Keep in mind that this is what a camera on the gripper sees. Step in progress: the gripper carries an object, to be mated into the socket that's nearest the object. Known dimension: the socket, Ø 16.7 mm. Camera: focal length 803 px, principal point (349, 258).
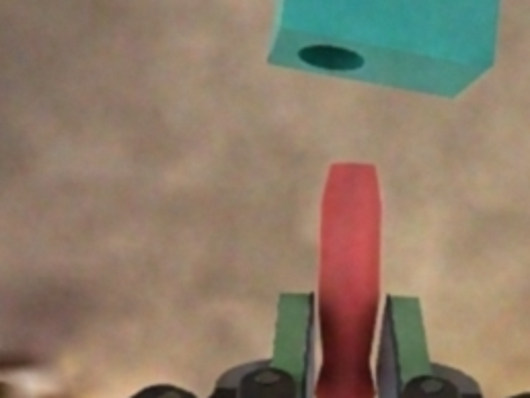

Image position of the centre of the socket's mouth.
(331, 58)
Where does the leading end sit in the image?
(352, 165)
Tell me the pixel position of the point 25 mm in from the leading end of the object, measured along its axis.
(349, 263)
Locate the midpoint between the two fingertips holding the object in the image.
(347, 335)
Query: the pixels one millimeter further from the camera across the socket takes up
1.4
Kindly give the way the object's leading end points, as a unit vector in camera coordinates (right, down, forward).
[0.03, -1.00, -0.01]
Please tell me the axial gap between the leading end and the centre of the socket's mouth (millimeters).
25.0 mm
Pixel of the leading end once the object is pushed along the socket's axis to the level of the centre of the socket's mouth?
(364, 71)
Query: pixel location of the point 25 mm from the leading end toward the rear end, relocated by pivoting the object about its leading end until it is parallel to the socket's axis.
(341, 262)
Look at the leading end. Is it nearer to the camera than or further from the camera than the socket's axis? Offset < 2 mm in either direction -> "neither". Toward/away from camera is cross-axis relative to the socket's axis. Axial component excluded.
Further
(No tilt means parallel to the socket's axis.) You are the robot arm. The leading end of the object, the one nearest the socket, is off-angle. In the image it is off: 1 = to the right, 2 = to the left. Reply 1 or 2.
2
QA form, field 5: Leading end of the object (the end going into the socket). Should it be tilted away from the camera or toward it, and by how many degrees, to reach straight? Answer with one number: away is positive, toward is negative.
7°
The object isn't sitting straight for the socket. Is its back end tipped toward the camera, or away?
Away
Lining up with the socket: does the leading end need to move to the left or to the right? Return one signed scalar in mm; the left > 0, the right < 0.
8.7
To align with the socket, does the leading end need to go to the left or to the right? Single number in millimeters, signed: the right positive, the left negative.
-8.7
